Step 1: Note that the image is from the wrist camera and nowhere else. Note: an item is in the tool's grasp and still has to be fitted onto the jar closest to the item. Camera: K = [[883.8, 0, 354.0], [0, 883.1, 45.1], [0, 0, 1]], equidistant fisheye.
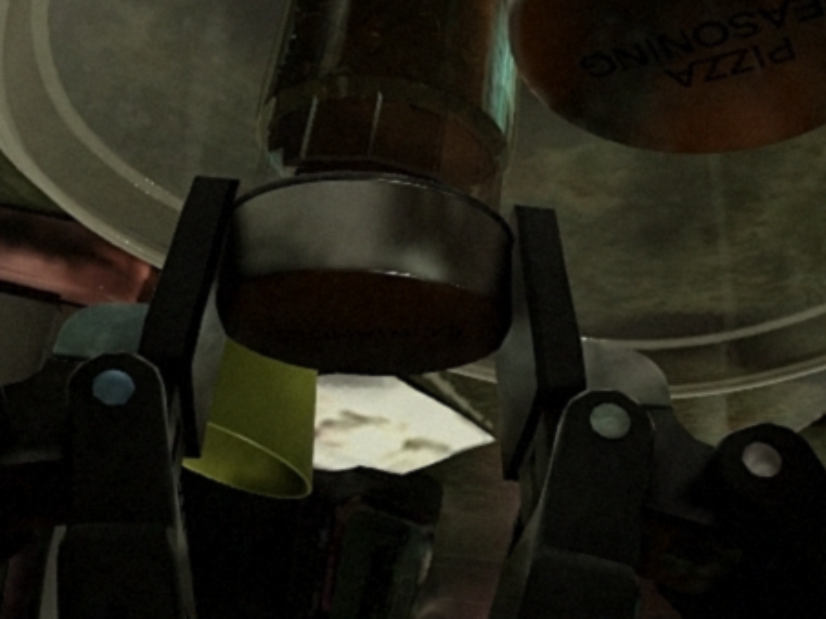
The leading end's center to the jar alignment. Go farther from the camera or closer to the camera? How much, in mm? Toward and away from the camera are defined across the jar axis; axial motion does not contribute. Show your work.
Leading end at (366, 244), jar at (370, 222)
Gap along the axis ≈ 2.0 mm
Pushed straight on, it lands at (368, 232)
Its miss has a component of 9.7 px farther from the camera
Scale that way ≈ 2.98 px/mm
Offset = 9.7 / 2.98 = 3.3 mm
=> Closer, 3.3 mm
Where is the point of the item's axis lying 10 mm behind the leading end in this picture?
(361, 304)
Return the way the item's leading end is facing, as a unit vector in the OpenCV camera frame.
[0.08, -0.77, 0.63]
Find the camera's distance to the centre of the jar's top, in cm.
13.3 cm
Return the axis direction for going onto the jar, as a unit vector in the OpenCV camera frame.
[0.16, -0.77, 0.62]
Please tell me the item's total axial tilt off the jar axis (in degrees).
5°
